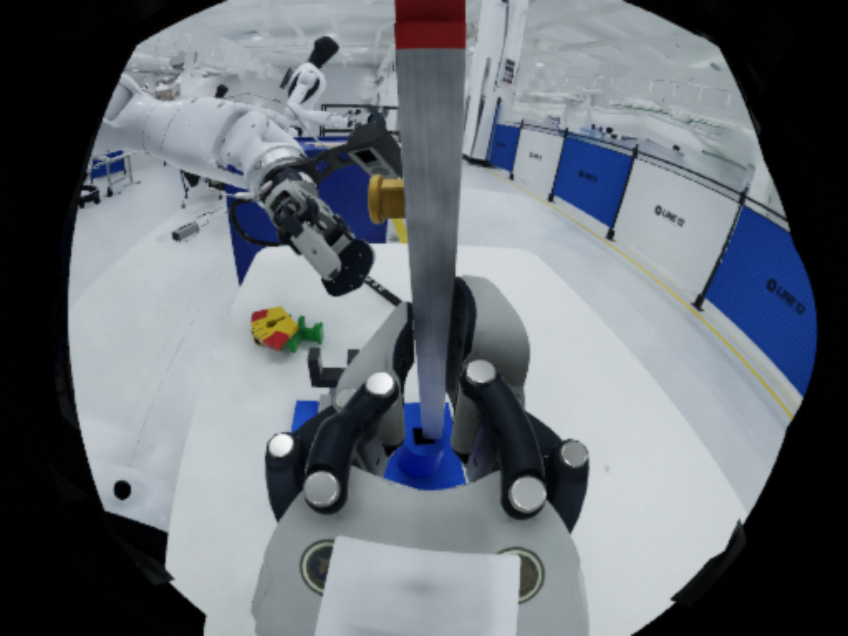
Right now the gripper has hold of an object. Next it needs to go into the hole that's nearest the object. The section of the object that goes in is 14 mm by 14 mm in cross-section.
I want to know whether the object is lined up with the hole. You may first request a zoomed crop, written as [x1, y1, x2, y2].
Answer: [340, 310, 510, 480]
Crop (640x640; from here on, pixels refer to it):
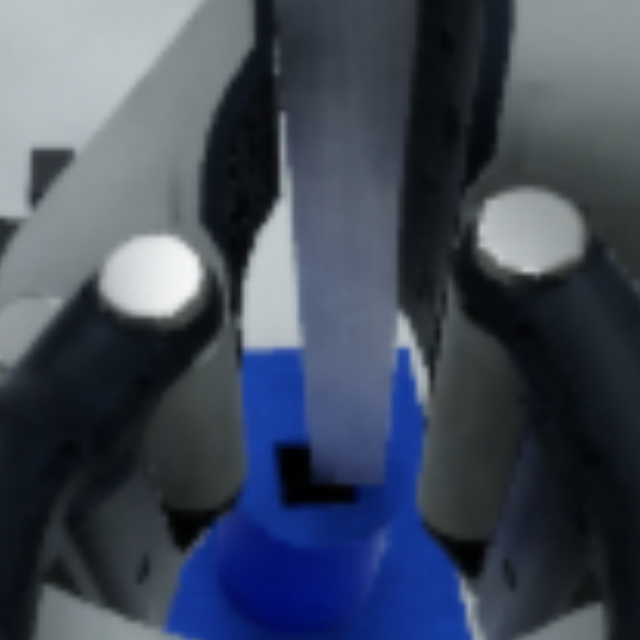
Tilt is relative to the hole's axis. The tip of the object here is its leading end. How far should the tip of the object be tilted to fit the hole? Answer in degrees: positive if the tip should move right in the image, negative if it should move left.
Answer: -5°
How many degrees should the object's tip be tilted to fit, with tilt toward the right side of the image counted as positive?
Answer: -5°
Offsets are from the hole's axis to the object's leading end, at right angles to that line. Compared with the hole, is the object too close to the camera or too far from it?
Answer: Too far
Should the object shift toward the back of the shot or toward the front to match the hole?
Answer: Toward the front
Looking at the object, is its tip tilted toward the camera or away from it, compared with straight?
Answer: away
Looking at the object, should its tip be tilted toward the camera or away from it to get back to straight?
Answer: toward
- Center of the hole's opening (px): (316, 472)
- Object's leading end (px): (348, 452)
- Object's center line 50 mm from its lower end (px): (349, 356)
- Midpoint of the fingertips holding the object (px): (352, 8)
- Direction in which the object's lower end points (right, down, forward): [0.02, 0.62, 0.78]
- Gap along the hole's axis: 4.4 mm
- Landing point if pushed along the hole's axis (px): (345, 464)
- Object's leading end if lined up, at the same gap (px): (318, 460)
